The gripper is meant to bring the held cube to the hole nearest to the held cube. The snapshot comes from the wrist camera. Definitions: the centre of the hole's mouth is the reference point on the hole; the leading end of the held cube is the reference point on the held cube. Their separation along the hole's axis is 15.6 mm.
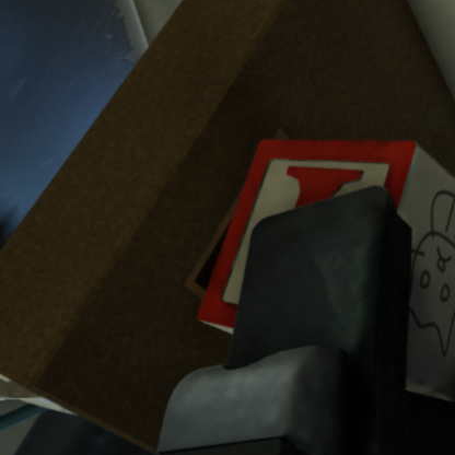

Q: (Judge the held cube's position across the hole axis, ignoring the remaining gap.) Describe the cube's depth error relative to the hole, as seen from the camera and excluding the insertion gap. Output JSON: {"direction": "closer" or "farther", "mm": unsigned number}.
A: {"direction": "closer", "mm": 17}
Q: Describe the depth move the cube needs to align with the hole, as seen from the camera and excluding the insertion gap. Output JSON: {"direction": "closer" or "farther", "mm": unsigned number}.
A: {"direction": "farther", "mm": 17}
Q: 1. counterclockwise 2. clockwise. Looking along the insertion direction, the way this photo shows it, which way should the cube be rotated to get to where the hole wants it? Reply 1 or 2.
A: 2
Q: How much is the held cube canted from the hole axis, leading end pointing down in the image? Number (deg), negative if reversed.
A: 6
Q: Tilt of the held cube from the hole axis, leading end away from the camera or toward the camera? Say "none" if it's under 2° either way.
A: Away
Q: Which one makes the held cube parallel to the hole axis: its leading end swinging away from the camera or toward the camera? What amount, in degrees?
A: 4° toward
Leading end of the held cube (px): (287, 258)
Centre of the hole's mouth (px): (279, 249)
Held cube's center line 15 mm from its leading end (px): (359, 269)
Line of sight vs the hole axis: 51°
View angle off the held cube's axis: 48°
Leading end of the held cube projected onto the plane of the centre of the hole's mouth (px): (220, 239)
